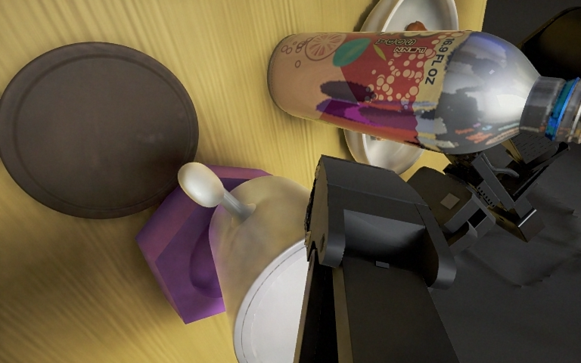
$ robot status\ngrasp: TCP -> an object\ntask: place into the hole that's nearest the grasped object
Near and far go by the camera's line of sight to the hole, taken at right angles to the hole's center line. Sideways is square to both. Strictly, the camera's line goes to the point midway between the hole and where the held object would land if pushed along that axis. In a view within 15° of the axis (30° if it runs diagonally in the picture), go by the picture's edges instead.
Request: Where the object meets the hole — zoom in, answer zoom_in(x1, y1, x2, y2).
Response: zoom_in(90, 60, 370, 340)
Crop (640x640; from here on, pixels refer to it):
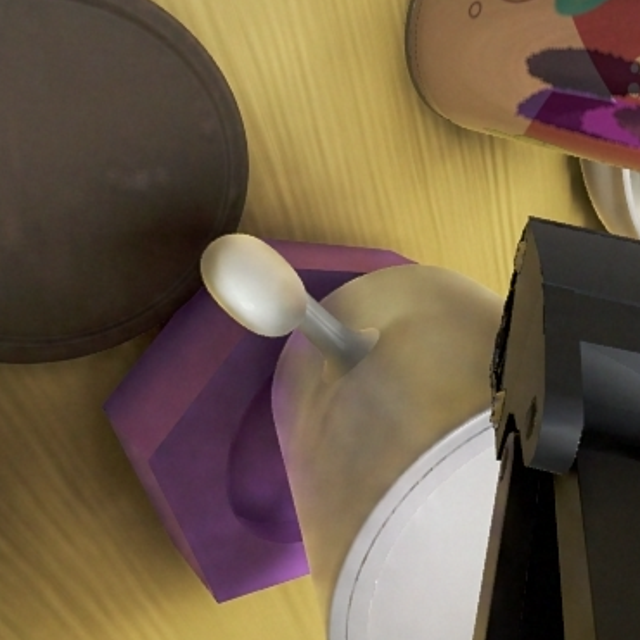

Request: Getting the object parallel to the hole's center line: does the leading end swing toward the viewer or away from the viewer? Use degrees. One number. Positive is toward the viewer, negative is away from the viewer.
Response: 18

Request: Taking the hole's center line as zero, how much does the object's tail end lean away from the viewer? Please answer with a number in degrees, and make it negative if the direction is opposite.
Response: -18

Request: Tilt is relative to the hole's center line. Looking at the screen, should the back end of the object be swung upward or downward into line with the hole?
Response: upward

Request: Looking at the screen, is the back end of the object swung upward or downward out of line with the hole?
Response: downward

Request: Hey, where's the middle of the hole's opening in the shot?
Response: (341, 432)

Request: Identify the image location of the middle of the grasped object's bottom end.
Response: (398, 378)

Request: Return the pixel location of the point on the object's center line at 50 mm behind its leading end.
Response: (461, 467)

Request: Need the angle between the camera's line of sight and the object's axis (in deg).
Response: 33°

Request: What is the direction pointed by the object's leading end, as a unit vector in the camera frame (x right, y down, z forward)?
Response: [-0.39, -0.32, 0.87]

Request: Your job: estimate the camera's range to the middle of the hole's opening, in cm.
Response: 23.6 cm

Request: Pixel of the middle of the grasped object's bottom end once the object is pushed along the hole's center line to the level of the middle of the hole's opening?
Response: (369, 359)
